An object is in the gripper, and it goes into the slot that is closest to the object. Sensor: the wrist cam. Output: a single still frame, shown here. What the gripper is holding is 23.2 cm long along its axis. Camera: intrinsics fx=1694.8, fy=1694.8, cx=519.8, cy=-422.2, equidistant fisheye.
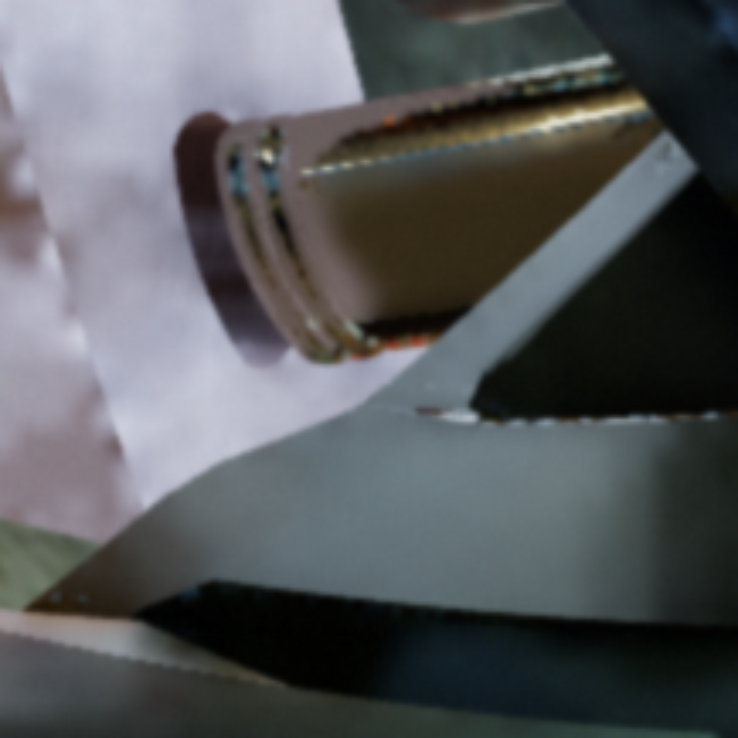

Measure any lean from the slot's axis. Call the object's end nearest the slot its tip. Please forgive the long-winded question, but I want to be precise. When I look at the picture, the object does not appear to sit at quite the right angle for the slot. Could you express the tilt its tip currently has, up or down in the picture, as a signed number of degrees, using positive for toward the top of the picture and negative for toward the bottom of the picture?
-7°

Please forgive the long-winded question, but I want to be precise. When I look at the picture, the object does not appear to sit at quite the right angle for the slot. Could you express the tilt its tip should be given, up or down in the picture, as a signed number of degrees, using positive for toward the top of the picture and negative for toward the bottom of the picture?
+7°

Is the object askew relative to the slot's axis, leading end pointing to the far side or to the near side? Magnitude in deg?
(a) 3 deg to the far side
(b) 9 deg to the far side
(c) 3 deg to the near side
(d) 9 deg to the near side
a

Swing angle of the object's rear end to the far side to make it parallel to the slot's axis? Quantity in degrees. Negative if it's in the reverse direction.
3

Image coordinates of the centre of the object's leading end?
(265, 247)

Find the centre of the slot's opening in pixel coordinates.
(236, 241)

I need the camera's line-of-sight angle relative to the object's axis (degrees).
44

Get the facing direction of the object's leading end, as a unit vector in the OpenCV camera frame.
[-0.78, 0.36, 0.52]

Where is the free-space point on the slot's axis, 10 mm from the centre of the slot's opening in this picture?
(328, 244)

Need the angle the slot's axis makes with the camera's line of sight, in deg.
45

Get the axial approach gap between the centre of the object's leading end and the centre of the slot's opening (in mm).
3.4

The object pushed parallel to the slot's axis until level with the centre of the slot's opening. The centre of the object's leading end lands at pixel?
(234, 246)

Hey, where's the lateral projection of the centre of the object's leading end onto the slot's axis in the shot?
(267, 242)
